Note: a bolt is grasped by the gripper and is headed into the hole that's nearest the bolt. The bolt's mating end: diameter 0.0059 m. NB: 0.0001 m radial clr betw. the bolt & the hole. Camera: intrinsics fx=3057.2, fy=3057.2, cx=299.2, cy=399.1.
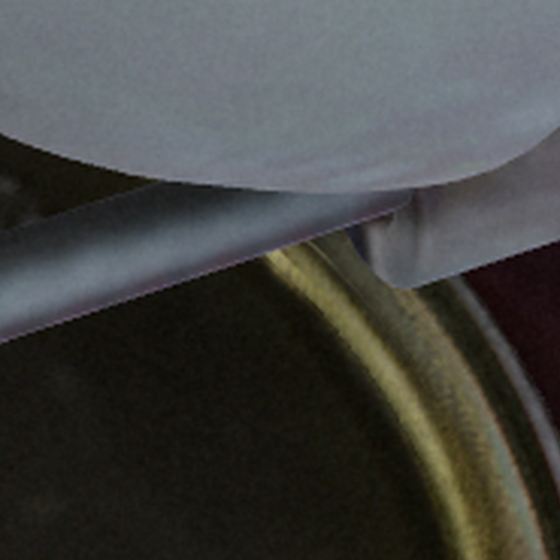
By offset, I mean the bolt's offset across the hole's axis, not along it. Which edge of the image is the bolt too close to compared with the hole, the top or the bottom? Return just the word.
top
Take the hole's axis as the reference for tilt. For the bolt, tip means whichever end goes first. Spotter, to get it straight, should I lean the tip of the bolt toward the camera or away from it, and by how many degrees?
Toward the camera, 2°
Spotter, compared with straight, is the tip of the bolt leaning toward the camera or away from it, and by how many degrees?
Away from the camera, 2°
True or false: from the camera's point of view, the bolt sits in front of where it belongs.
True
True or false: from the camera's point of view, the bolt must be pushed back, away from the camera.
True
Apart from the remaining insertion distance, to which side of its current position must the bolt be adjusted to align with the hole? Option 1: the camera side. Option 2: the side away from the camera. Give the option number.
2
